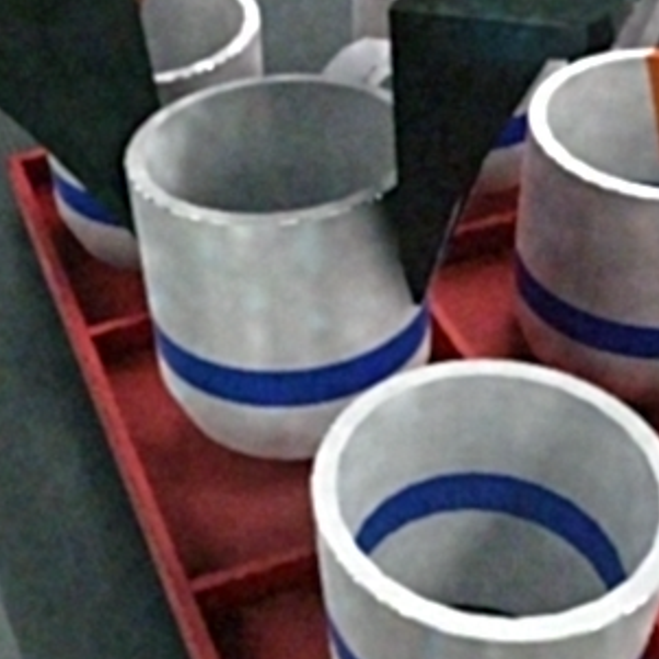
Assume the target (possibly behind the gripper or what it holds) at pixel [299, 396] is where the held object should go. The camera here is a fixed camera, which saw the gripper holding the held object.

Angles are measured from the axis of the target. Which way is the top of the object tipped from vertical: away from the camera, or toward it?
away

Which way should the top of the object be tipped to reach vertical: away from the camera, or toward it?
toward

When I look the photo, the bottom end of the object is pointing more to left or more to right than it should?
right

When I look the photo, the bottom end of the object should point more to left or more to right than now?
left

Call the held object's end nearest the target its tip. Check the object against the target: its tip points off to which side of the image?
Right
